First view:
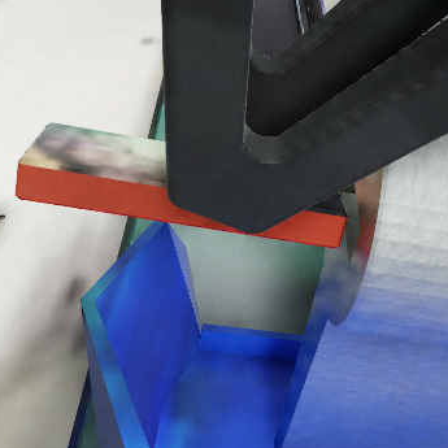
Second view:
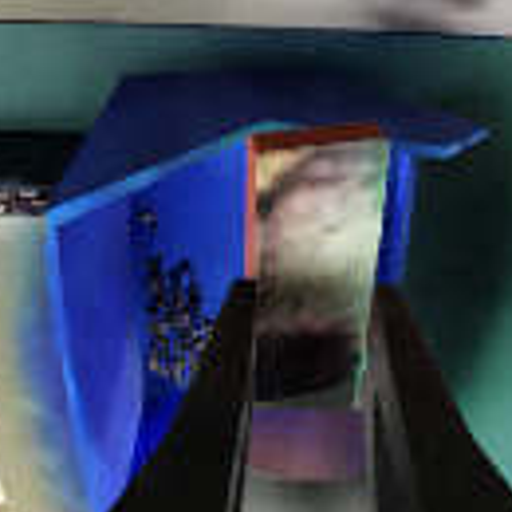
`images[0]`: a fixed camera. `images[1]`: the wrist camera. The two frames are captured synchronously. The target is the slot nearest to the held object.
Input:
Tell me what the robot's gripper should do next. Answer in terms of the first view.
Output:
Turn the held object 15° clockwise, as seen from its rear end. Then guide it straight in.

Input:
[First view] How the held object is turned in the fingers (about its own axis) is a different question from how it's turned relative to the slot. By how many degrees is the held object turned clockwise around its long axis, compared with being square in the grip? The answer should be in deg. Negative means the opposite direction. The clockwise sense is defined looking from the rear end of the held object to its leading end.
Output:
-17
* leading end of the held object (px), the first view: [336, 208]
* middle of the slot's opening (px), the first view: [350, 208]
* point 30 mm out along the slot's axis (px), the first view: [162, 178]
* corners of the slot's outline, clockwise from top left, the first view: [351, 156], [360, 231], [348, 266], [341, 189]
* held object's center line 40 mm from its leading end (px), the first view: [80, 165]
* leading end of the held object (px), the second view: [303, 383]
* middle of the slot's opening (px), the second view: [302, 393]
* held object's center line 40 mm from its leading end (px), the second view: [316, 180]
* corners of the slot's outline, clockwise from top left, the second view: [243, 377], [360, 379], [364, 409], [242, 407]
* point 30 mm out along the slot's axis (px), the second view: [316, 249]
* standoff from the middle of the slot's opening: 2.2 mm
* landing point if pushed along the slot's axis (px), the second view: [302, 392]
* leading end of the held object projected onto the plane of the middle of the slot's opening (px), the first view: [349, 210]

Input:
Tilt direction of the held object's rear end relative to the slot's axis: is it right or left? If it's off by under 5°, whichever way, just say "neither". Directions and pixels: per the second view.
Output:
neither

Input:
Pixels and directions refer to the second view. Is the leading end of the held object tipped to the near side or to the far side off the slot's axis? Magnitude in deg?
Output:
far side, 1°
